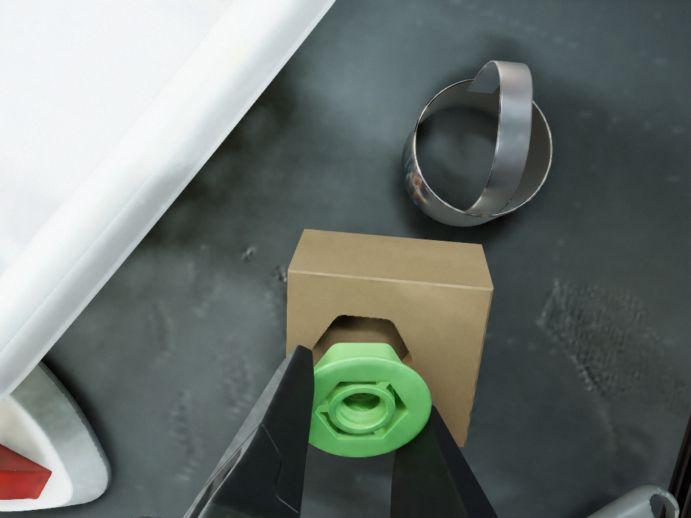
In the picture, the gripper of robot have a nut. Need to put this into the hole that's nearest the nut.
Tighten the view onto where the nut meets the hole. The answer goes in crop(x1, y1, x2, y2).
crop(270, 250, 490, 470)
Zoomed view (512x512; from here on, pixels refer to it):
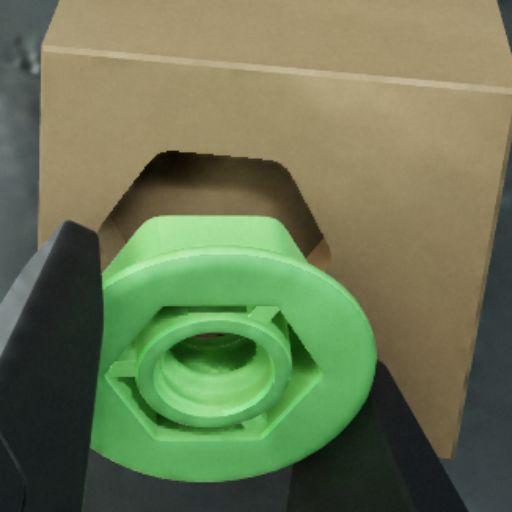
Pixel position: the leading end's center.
[207, 295]
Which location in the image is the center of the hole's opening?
[213, 246]
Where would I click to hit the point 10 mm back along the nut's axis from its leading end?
[212, 361]
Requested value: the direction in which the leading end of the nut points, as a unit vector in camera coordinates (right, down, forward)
[-0.05, -0.55, 0.83]
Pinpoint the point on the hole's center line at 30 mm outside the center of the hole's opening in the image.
[194, 412]
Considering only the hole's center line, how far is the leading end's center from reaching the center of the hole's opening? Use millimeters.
12.2 mm
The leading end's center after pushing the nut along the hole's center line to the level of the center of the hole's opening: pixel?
[214, 235]
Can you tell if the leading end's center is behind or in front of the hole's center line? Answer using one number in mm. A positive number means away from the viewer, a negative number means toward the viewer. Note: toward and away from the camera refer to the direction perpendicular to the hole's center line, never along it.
-1.7
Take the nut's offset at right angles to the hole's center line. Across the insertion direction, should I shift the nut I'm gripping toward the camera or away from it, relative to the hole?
I should shift it away from the camera.
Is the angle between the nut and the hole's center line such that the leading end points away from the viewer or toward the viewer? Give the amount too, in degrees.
Toward, 8°
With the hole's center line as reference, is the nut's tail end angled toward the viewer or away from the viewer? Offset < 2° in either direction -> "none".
Away
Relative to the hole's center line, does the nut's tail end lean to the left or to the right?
Right
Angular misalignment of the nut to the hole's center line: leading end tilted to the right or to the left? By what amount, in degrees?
Left, 8°
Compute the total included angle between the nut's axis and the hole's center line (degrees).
12°
